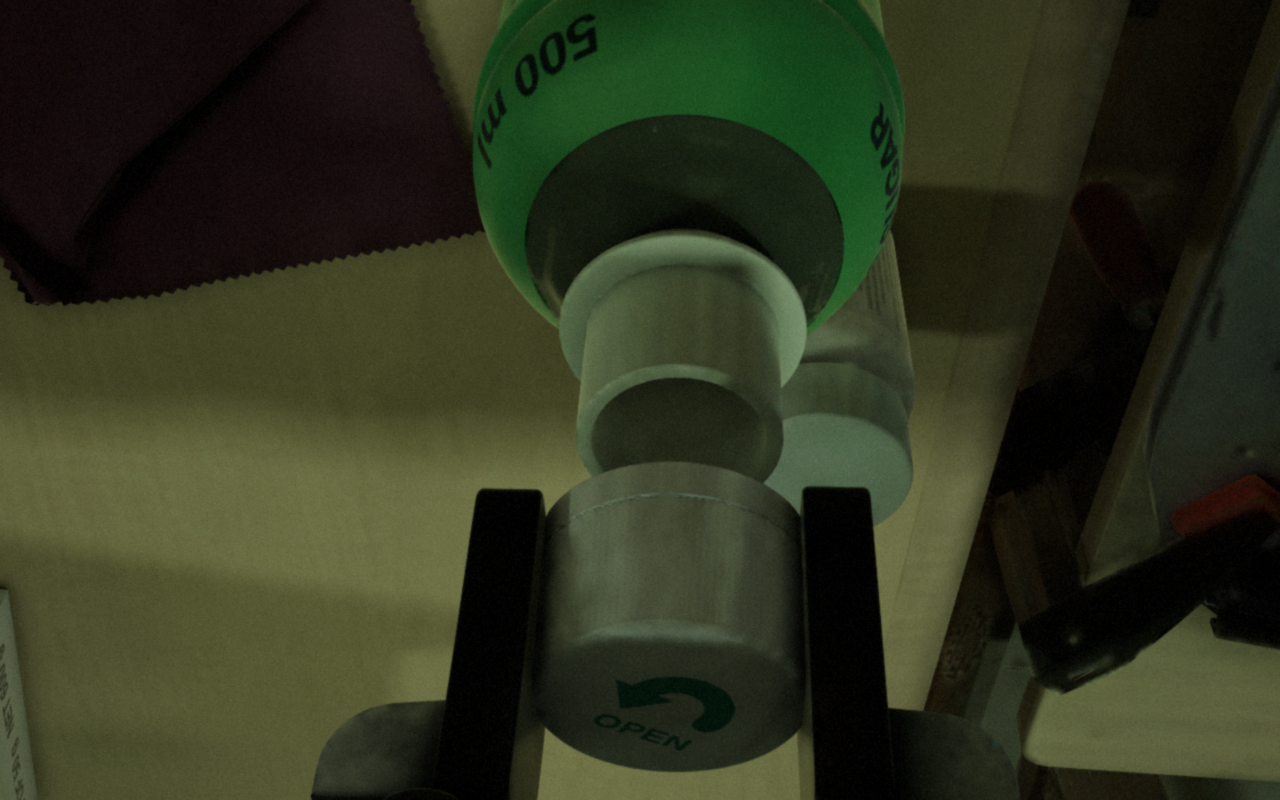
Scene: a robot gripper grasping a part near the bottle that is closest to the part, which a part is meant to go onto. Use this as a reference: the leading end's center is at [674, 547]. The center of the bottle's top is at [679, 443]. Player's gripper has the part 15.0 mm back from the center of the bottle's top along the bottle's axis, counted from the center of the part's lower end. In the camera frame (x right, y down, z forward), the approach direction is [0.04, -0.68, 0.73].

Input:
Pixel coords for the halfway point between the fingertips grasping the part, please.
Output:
[674, 538]

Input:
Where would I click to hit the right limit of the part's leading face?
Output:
[809, 551]

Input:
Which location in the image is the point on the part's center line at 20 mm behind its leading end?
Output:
[669, 701]

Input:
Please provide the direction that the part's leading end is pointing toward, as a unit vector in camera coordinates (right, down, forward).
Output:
[0.04, -0.73, 0.68]

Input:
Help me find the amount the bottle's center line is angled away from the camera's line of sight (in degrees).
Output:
45 degrees

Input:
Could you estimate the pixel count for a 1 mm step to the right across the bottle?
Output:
8.3

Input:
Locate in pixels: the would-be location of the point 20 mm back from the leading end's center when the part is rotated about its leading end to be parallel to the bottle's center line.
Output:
[669, 693]

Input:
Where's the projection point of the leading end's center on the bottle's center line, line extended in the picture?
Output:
[676, 537]

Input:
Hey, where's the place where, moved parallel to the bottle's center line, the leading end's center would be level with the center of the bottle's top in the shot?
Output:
[677, 453]

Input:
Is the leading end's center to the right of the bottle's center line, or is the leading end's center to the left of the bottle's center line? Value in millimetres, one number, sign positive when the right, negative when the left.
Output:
-0.2

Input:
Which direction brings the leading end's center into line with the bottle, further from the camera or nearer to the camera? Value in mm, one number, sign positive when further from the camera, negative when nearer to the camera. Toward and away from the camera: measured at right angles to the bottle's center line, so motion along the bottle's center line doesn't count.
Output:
-1.7

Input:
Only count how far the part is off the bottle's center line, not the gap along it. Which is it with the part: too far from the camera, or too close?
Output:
Too far from the camera, 1.7 mm.

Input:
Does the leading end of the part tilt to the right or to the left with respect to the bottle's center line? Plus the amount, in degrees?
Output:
0 degrees

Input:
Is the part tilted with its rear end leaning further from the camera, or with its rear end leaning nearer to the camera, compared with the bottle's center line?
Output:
further

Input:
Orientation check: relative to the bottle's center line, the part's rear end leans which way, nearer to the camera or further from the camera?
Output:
further

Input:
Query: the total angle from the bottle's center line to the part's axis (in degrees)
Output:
4 degrees
